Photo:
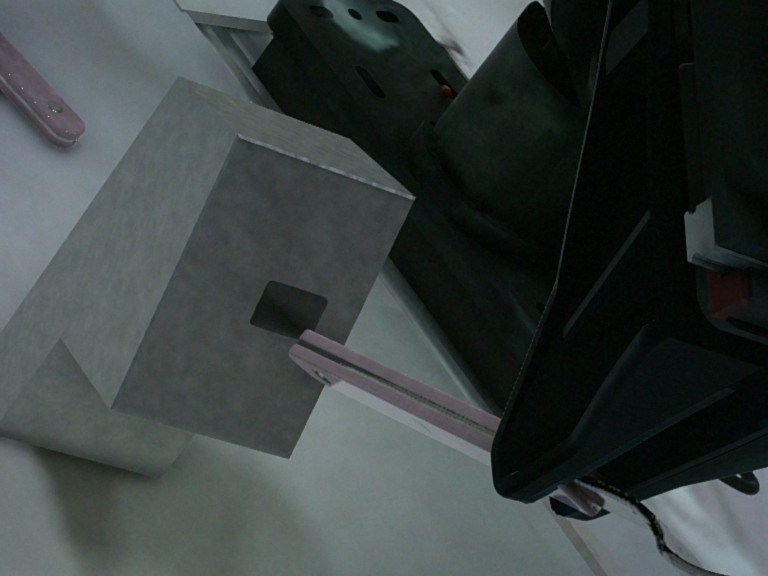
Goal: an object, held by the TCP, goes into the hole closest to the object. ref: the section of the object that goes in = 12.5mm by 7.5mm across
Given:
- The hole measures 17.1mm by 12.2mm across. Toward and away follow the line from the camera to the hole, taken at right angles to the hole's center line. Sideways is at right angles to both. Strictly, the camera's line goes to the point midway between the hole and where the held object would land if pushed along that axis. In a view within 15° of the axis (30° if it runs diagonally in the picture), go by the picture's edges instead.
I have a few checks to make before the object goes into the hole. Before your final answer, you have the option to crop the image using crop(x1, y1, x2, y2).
crop(140, 210, 410, 480)
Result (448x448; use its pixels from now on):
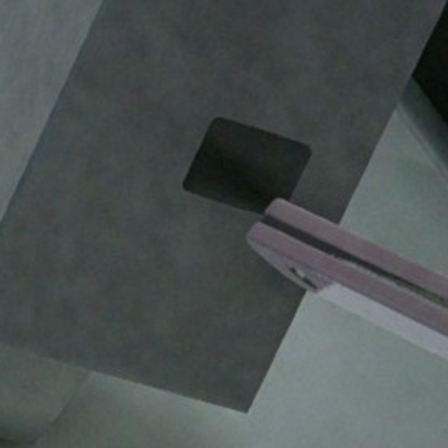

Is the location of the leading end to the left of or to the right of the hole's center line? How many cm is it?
left, 0.33 cm

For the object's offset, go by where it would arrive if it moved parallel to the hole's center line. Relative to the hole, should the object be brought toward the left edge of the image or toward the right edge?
It should be brought toward the right edge.

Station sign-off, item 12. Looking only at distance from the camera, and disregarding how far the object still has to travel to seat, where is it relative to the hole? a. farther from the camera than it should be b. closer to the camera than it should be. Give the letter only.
a

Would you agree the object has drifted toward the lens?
No

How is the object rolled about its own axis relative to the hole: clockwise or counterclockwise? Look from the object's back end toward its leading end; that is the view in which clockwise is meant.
clockwise

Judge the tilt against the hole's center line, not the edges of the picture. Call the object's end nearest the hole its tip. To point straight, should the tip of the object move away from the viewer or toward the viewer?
toward

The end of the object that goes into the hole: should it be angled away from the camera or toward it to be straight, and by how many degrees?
Toward the camera, 5°

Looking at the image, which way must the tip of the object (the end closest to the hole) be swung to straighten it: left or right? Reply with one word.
right
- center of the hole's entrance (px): (247, 168)
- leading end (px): (277, 236)
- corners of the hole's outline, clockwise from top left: (214, 114), (315, 146), (279, 221), (179, 189)
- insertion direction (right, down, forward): [-0.40, -0.39, 0.83]
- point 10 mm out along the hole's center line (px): (273, 196)
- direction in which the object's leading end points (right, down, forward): [-0.48, -0.20, 0.85]
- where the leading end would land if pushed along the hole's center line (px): (236, 189)
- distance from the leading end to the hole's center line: 0.36 cm
